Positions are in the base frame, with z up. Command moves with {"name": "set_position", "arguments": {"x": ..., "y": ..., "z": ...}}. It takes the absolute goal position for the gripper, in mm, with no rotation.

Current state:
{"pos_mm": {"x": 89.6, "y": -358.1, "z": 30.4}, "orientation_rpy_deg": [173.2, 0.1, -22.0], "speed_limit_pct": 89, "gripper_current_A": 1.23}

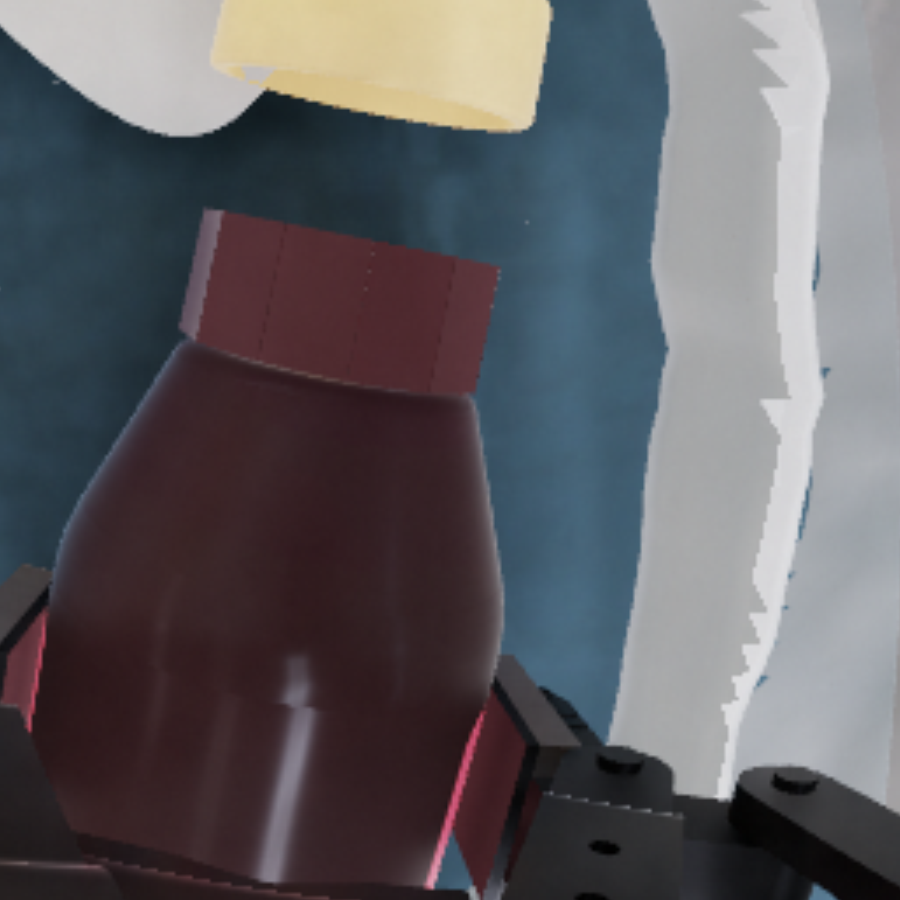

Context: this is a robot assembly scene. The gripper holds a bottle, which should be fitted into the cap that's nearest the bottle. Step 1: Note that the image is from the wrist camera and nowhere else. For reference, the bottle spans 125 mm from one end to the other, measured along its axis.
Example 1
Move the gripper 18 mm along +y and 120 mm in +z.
{"name": "set_position", "arguments": {"x": 89.6, "y": -340.1, "z": 150.4}}
